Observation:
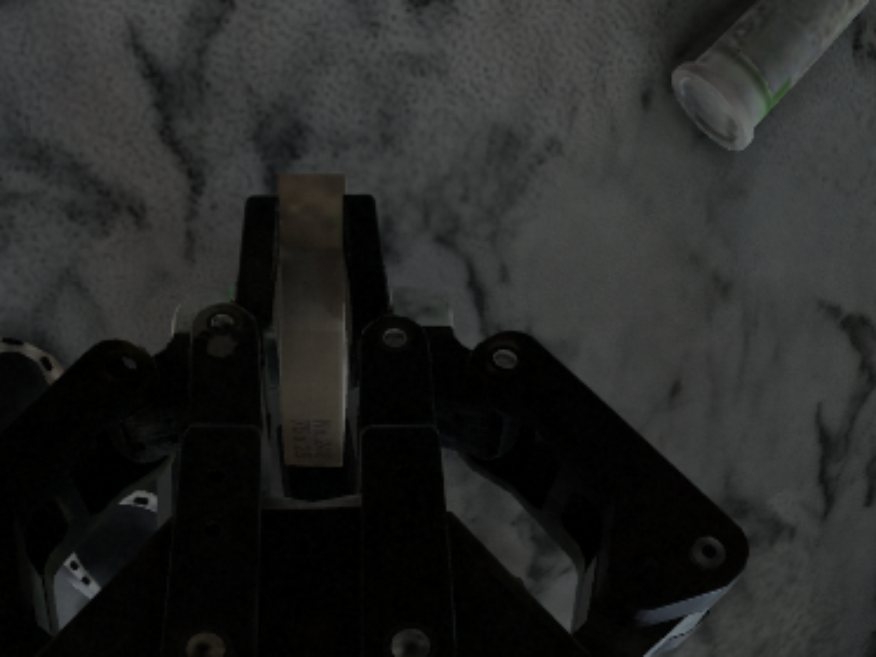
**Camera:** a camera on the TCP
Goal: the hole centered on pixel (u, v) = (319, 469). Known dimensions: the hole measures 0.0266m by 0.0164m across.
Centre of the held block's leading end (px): [316, 429]
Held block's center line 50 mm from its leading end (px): [305, 297]
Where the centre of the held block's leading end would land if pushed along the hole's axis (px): [317, 436]
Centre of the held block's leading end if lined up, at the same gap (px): [318, 462]
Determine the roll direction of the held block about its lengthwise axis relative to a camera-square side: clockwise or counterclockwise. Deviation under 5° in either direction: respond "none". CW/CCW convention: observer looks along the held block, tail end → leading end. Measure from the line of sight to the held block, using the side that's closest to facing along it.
Clockwise
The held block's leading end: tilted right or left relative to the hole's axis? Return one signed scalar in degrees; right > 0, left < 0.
0
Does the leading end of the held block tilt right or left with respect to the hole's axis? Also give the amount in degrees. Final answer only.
0°
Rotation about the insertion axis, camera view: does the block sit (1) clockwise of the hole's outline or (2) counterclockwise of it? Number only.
1
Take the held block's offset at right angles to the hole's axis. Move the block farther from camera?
No
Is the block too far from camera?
Yes
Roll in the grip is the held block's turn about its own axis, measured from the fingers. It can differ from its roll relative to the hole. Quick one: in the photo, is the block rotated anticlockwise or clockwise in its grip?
It's rotated clockwise in its grip.
